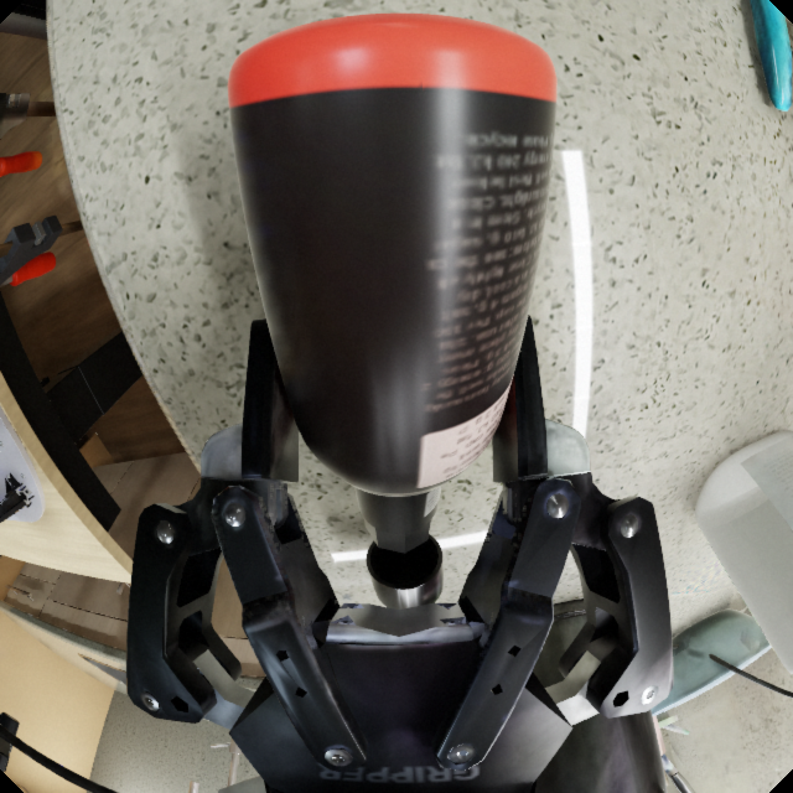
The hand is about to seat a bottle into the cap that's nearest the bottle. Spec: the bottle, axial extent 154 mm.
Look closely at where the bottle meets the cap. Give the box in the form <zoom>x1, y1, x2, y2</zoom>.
<zoom>210, 220, 660, 670</zoom>
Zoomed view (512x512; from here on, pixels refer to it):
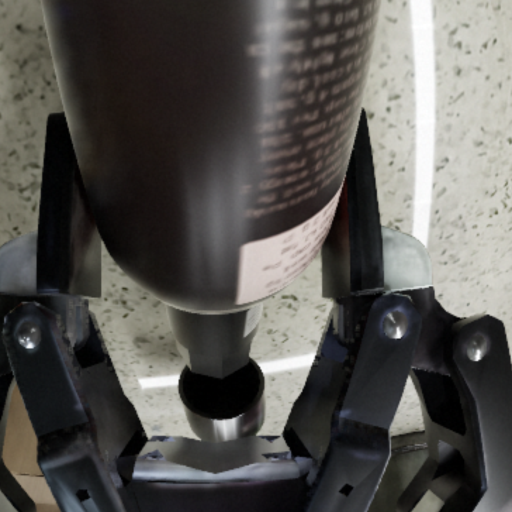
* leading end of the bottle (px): [215, 343]
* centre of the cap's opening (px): [221, 382]
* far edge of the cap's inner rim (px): [216, 353]
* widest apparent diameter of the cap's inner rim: 78 px
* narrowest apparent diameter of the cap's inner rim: 61 px
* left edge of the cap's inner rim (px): [182, 387]
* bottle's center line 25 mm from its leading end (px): [214, 310]
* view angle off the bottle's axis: 24°
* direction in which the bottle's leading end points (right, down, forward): [0.02, 0.69, 0.73]

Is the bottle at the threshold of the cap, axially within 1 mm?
no
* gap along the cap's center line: 16 mm
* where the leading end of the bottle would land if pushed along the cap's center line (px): [219, 369]
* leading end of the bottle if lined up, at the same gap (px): [217, 357]

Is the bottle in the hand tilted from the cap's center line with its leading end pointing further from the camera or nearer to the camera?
further

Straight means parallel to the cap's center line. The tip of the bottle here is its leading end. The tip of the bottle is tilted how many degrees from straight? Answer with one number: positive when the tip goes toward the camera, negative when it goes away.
-17°

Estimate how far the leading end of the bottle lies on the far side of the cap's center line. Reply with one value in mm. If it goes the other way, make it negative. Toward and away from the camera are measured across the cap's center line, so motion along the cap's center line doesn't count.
7

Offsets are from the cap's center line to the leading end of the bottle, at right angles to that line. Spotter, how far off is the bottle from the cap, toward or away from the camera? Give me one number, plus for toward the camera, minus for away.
-7 mm

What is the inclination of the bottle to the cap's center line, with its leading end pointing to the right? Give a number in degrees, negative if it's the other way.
-3

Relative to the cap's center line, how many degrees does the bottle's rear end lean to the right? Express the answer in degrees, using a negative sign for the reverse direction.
3
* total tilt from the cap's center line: 17°
